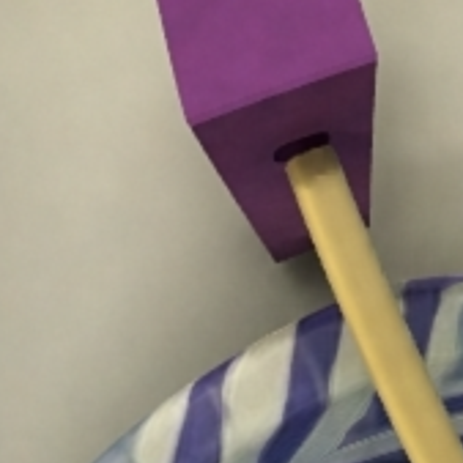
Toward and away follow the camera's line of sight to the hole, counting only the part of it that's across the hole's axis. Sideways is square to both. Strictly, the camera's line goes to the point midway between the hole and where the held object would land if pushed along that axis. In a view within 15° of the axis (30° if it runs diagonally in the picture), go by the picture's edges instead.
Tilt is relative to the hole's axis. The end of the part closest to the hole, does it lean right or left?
It leans left.

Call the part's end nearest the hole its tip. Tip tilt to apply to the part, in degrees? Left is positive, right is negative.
-2°

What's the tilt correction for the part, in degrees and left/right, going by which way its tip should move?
2° right

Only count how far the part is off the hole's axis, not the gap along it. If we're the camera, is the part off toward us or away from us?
toward us

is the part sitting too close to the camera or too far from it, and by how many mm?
too close to the camera, 3.8 mm

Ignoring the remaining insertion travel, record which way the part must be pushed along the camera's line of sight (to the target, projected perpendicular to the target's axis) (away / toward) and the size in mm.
Away, 3.8 mm
